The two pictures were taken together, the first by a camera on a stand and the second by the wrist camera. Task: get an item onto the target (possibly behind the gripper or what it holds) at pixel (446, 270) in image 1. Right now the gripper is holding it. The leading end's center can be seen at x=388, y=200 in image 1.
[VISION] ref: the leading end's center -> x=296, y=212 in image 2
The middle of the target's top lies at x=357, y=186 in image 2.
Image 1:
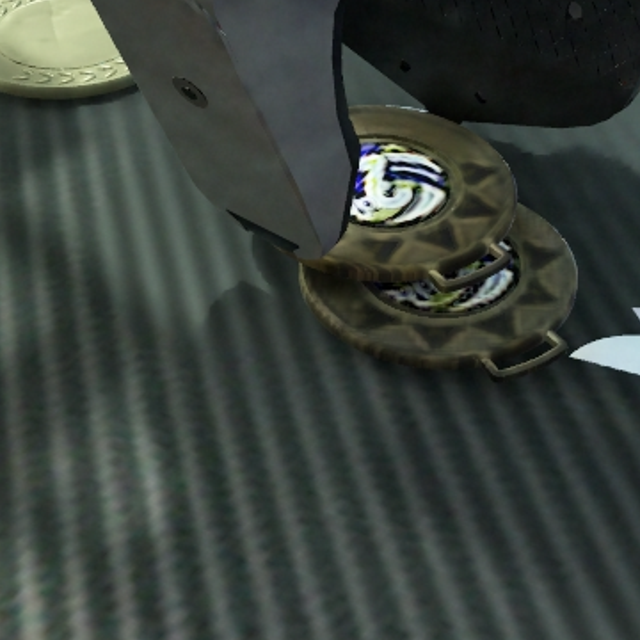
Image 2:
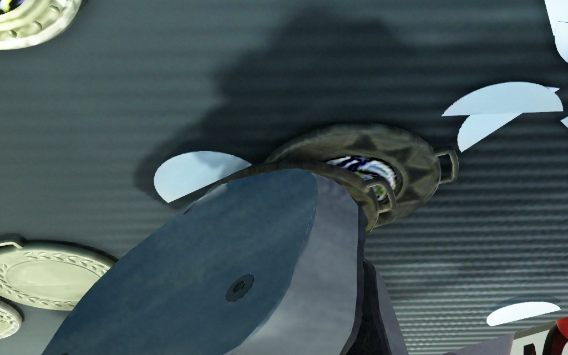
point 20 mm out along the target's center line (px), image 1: x=455, y=143
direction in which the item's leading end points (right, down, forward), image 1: [-0.08, 0.69, 0.72]
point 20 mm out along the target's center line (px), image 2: x=367, y=274
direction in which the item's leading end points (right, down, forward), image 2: [-0.06, -0.81, 0.59]
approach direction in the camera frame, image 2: [-0.03, -0.82, 0.57]
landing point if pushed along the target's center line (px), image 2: x=295, y=199
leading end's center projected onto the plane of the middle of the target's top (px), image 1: x=387, y=218

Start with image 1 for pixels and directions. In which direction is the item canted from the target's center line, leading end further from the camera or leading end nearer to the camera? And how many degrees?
further, 1.2 deg

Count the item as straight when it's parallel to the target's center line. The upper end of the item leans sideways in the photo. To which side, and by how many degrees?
Right, 1.8°

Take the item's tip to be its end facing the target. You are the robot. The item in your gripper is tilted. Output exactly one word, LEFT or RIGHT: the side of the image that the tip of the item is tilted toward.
LEFT

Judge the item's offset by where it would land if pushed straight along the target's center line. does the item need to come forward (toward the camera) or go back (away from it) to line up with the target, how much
forward, 10.7 mm

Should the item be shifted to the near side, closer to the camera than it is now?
Yes
